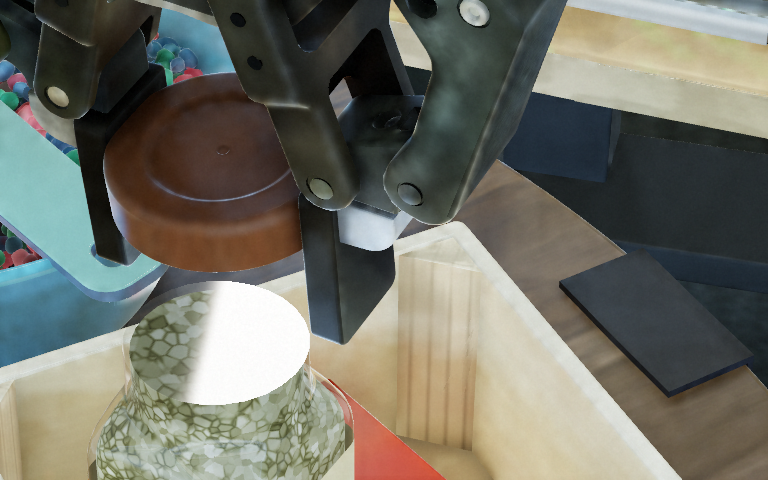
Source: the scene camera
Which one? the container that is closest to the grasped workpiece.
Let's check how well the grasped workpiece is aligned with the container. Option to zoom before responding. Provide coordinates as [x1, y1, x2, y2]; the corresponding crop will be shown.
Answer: [0, 60, 420, 480]
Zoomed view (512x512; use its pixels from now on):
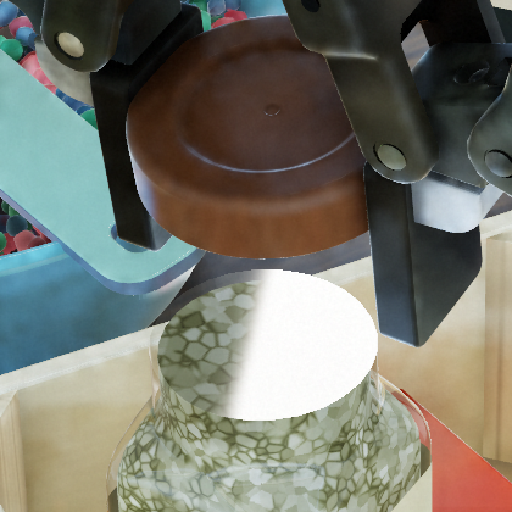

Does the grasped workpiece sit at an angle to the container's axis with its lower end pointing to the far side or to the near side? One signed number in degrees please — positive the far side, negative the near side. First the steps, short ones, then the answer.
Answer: Lower end at (280, 161)
10 mm back along its center line: (272, 112)
If it were straight, that would be at (278, 110)
The difference has a component of 2.1 px to the near side
At about 4.03 px/mm, that's 2.1 / 4.03 = 0.5 mm
Its upper end leans asin(0.5 / 10) = 3° that way, so its lower end points to the far side
Final answer: 3

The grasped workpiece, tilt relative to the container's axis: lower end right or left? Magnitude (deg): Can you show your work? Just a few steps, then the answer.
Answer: Lower end at (280, 161)
10 mm back along its center line: (272, 112)
If it were straight, that would be at (278, 110)
The difference has a component of 6.1 px left
At about 6.55 px/mm, that's 6.1 / 6.55 = 0.9 mm
Its upper end leans asin(0.9 / 10) = 5° that way, so its lower end points right
Final answer: 5° right

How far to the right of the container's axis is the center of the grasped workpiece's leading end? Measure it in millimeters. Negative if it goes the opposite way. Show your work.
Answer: Lower end at (280, 161), container at (263, 342)
Gap along the axis ≈ 35.7 mm
Pushed straight on, it lands at (285, 333)
Its miss has a component of 22.1 px right
Scale that way ≈ 6.22 px/mm
Offset = 22.1 / 6.22 = 3.6 mm
Final answer: 3.6

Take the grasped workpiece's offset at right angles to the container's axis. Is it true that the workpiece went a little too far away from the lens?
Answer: Yes
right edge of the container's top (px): (378, 338)
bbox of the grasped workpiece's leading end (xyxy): [136, 66, 424, 260]
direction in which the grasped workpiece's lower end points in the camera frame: [0.08, 0.73, 0.68]
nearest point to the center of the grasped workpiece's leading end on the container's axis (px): (257, 169)
